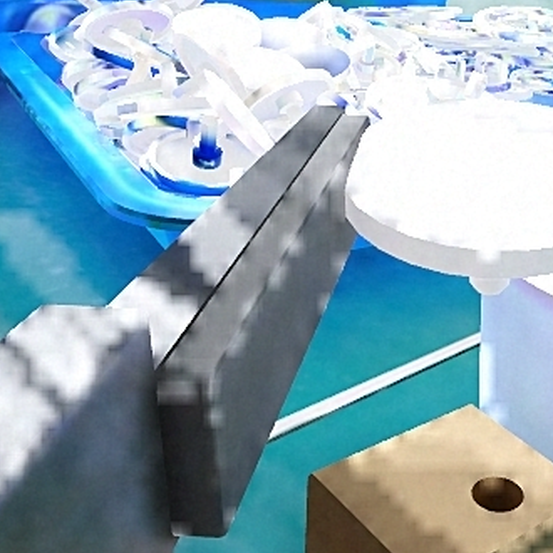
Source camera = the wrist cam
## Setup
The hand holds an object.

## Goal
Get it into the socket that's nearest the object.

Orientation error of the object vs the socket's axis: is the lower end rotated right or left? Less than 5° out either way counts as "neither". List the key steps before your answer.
Lower end at [489, 286]
10 mm back along its center line: [492, 213]
If it were straight, that would be at [498, 205]
The difference has a component of 4.3 px left
At about 9.06 px/mm, that's 4.3 / 9.06 = 0.5 mm
Its back end leans asin(0.5 / 10) = 3° that way, so its lower end points right
So: neither
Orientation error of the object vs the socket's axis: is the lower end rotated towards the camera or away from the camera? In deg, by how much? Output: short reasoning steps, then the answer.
If it were straight, the object would be seen about 64° from end-on
It's seen about 53° from end-on
Its back end leans 64 - 53 = 11° towards the camera, so its lower end points away from the camera
So: away, 11°
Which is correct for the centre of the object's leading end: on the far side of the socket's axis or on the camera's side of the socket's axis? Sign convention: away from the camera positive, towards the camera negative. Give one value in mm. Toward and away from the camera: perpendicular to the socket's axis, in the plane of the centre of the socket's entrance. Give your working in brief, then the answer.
Lower end at [489, 286], socket at [497, 494]
Gap along the axis ≈ 27.2 mm
Pushed straight in, it lands at [468, 482]
Its miss has a component of 7.9 px away from the camera
Scale that way ≈ 5.32 px/mm
Offset = 7.9 / 5.32 = 1.5 mm
So: 1.5
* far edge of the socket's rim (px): [499, 476]
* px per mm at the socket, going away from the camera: 5.4
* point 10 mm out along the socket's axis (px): [506, 425]
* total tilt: 11°
